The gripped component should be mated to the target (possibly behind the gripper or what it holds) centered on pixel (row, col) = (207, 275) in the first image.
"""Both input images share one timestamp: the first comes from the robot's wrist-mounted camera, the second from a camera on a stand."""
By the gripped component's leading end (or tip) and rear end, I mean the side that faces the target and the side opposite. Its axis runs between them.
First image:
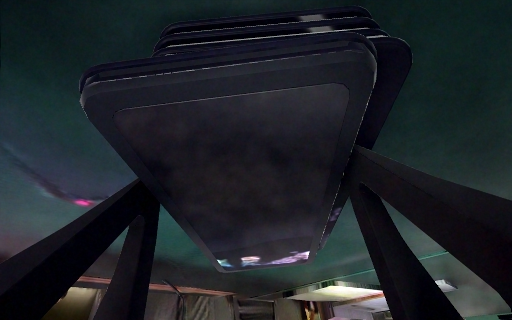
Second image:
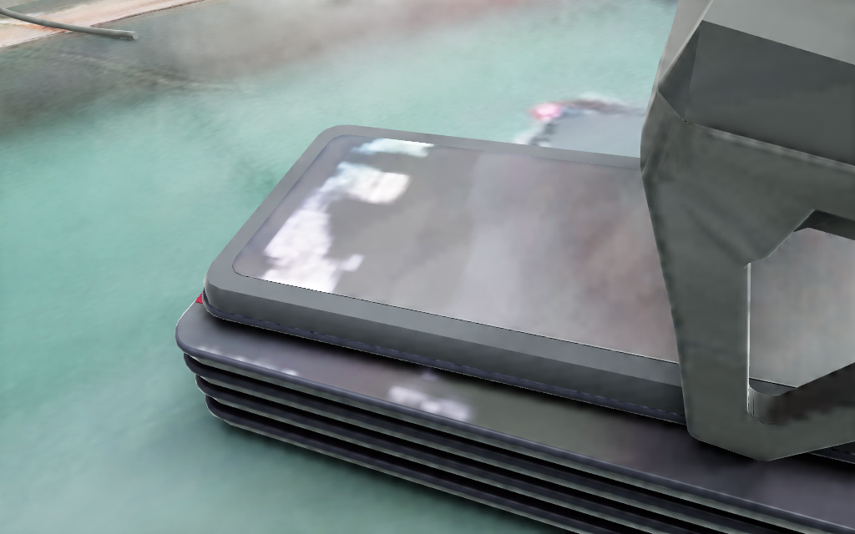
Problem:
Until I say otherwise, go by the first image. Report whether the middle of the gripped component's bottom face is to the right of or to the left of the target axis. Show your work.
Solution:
Leading end at x=255, y=210, target at x=275, y=207
Gap along the axis ≈ 2.7 mm
Pushed straight on, it lands at x=255, y=205
Its miss has a component of 20.1 px left
Scale that way ≈ 1.9 px/mm
Offset = 20.1 / 1.9 = 10.6 mm
Answer: left
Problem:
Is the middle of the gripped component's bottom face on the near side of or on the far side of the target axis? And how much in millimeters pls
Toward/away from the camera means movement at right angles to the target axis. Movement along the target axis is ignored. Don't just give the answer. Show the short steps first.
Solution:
The first image: leading end at x=255, y=210, target at x=275, y=207
The second image: leading end at x=572, y=265, target at x=546, y=301
Let g be the gap along the axis, d the offset away from the first image's camera, and s the offset to the right in the first image
s ≈ -10.6 mm
In the first image it looks 0.6 mm out along the axis: 0.89 g + 0.45 d + 0.02 s = 0.6
In the second image it looks 6.0 mm across the axis (right is positive): -0.97 d - 0.24 s = 6.0
Solving: g = 2.7 mm, d = -3.6 mm
Answer: 3.6 mm to the near side
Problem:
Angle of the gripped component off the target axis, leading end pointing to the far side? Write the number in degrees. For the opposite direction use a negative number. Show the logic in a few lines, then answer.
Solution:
If it were straight, the gripped component would be seen about 63° from end-on
It's seen about 63° from end-on
Its rear end leans 63 - 63 = 0°
Answer: 0
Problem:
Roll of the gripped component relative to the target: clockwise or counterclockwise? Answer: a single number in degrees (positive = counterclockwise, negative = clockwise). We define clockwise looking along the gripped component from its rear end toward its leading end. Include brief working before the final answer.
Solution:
Across its leading end, its midline runs from x=182, y=218 to x=329, y=202
Matched to the target, that would run from x=181, y=217 to x=329, y=203
So it's rolled about 2° counterclockwise
Answer: 2
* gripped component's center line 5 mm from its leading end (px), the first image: x=256, y=219
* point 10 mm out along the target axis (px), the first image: x=277, y=225
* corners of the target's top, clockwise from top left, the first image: x=122, y=63, x=431, y=35, x=322, y=251, x=228, y=258
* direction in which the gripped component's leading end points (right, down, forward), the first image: [-0.07, -0.77, 0.63]
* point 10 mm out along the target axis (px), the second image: x=546, y=269
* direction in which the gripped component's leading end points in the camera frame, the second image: [0.10, 0.73, 0.68]
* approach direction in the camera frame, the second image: [0.10, 0.74, 0.66]
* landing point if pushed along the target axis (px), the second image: x=572, y=274
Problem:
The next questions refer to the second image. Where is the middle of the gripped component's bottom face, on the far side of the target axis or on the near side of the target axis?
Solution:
far side
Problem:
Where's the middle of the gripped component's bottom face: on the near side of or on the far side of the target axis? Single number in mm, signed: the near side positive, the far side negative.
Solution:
-9.5
